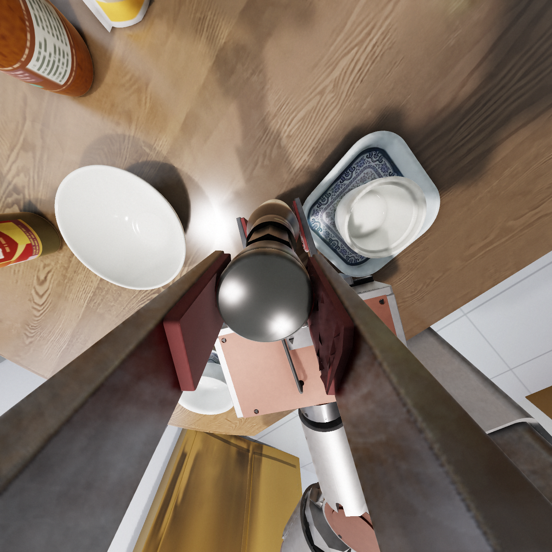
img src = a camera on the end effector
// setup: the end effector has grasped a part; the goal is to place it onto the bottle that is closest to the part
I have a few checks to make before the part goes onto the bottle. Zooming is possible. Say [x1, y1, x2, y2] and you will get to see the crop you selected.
[190, 220, 340, 370]
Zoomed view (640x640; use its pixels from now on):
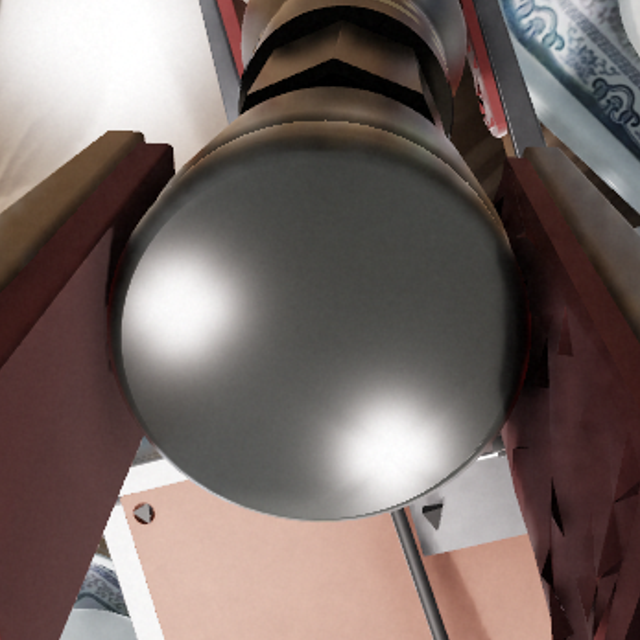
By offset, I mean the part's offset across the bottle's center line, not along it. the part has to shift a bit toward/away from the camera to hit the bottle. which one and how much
toward, 4.3 mm
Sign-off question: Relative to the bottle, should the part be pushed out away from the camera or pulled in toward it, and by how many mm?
In toward the camera, 4.3 mm
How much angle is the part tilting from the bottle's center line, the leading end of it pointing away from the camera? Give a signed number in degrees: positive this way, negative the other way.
8
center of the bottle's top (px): (337, 176)
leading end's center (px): (332, 239)
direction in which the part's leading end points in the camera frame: [-0.01, -0.29, 0.96]
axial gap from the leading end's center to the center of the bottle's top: 7.0 mm
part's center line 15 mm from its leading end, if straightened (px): (324, 313)
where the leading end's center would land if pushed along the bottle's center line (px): (335, 213)
